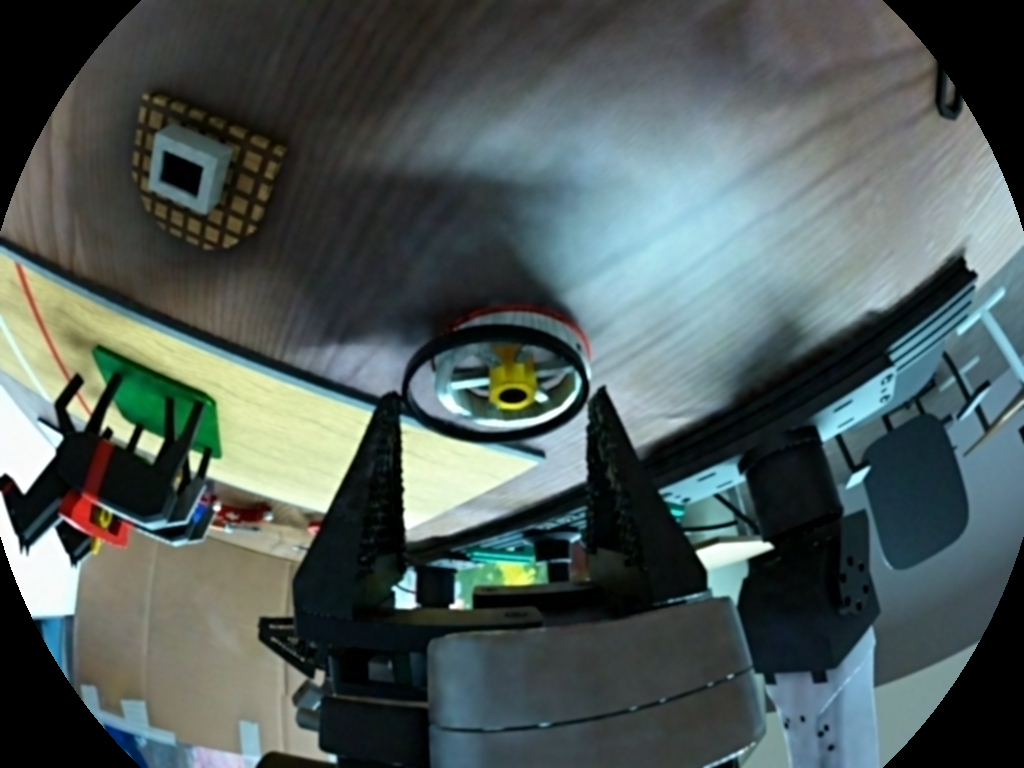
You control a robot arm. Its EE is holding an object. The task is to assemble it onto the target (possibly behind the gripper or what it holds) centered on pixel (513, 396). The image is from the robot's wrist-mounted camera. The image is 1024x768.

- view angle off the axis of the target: 56°
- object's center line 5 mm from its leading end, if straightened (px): (495, 400)

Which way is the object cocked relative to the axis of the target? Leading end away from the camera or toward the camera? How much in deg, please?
0°

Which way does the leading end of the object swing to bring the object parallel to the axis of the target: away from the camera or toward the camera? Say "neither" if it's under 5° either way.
neither
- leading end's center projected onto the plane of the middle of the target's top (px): (495, 386)

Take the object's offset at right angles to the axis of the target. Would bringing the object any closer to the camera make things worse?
Yes

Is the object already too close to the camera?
Yes
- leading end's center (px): (495, 389)
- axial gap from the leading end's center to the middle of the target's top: 1.6 mm
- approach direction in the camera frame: [-0.04, -0.81, 0.59]
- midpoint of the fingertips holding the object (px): (495, 396)
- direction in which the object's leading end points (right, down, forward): [-0.05, -0.81, 0.59]

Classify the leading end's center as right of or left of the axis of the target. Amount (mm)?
7.0 mm left

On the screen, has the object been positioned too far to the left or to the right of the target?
It has been positioned too far to the left.
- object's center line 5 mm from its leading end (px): (495, 400)
